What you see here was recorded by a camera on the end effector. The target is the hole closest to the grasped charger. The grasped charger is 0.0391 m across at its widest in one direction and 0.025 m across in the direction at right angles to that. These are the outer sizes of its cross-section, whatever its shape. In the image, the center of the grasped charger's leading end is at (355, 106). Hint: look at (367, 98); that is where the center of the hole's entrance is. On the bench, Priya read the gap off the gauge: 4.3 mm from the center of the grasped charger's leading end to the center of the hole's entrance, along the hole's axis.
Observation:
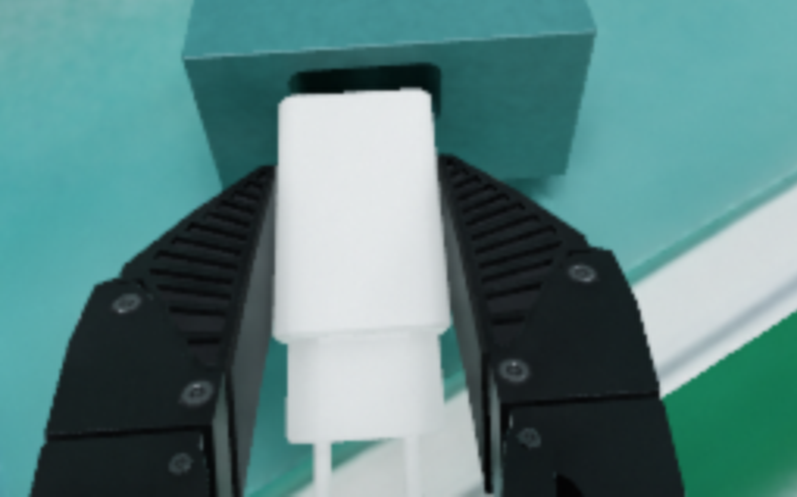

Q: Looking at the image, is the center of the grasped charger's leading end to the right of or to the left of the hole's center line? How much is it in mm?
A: left, 3.1 mm
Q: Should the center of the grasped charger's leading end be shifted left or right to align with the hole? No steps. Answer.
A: right
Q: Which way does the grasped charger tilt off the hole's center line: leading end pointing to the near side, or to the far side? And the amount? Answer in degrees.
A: near side, 18°
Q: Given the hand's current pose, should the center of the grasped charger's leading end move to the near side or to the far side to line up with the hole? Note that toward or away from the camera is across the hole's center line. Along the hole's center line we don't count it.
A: far side
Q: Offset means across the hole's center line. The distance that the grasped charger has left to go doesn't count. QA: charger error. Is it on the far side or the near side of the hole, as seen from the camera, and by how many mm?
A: Near side, 2.9 mm
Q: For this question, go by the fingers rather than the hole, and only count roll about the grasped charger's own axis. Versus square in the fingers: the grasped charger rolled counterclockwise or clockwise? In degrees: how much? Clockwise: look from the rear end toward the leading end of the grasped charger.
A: 0°
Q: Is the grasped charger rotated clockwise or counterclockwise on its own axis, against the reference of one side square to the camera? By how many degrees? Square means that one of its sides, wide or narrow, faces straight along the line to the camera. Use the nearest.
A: counterclockwise, 1°
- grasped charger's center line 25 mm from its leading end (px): (359, 206)
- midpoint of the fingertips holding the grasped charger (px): (359, 210)
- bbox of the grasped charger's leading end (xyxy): [277, 86, 430, 123]
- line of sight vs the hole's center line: 54°
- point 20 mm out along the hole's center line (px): (369, 165)
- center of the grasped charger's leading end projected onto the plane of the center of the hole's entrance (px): (355, 92)
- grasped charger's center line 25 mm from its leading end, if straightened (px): (358, 194)
